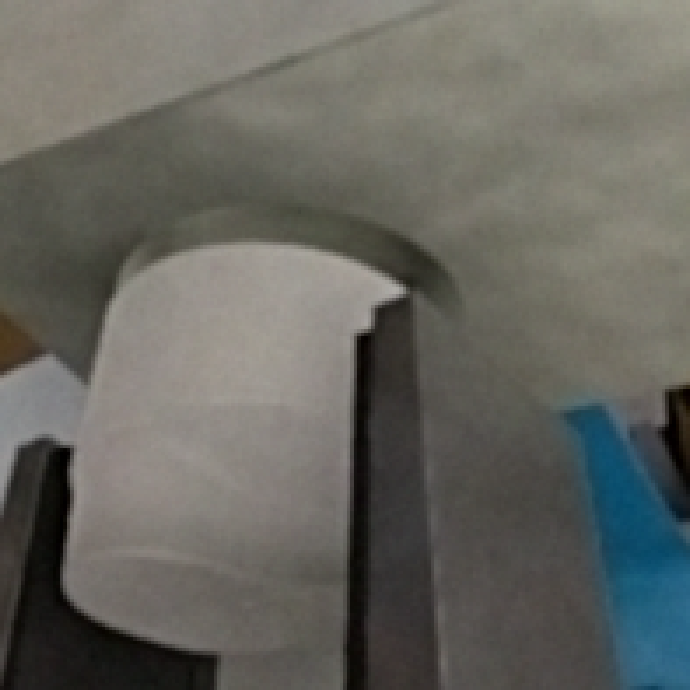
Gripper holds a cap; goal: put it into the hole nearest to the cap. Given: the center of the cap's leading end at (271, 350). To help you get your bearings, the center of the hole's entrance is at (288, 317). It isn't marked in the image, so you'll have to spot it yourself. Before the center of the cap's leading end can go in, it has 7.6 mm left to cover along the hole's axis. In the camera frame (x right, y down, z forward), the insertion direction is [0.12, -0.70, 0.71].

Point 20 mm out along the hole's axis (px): (273, 501)
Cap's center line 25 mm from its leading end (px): (248, 611)
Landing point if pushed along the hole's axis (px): (277, 285)
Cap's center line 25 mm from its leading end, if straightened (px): (247, 613)
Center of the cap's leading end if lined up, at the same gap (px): (283, 382)

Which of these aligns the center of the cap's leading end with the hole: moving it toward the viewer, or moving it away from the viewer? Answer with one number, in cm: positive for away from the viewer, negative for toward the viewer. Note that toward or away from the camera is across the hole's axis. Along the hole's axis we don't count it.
0.51

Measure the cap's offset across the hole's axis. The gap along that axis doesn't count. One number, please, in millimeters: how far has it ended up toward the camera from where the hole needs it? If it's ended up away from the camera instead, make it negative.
+5.1 mm
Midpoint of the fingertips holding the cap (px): (284, 450)
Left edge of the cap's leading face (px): (104, 334)
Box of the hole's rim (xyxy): [116, 203, 466, 411]
